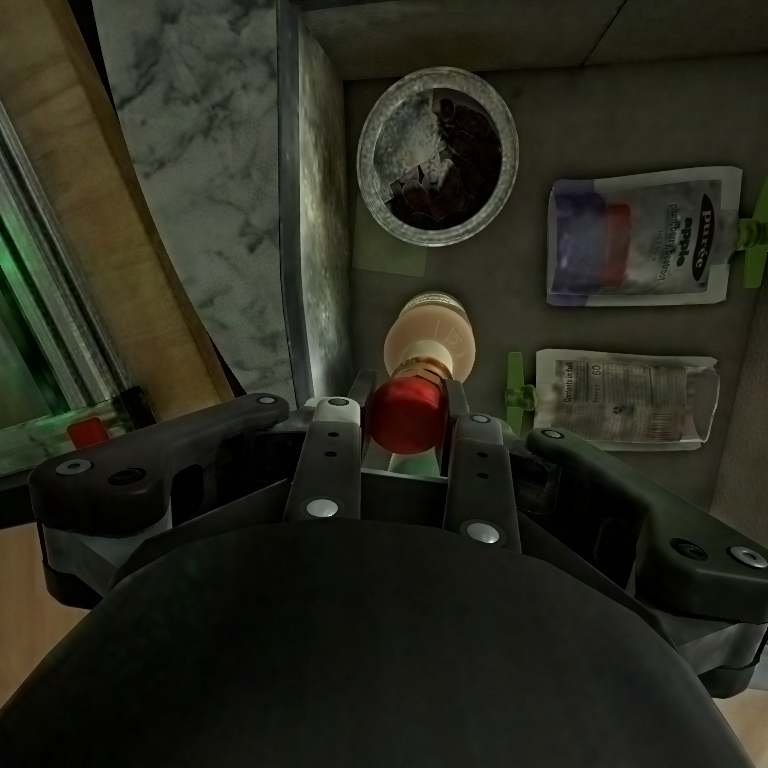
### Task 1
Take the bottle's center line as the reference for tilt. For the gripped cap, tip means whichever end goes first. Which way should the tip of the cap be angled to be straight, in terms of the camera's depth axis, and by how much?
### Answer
Away from the camera, 13°
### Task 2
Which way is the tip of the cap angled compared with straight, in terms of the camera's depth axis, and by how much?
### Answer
Toward the camera, 13°
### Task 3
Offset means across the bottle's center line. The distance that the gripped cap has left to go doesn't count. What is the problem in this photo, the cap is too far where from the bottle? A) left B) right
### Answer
A
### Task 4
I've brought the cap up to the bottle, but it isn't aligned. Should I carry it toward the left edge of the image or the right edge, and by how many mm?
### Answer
The right edge, 2.6 mm
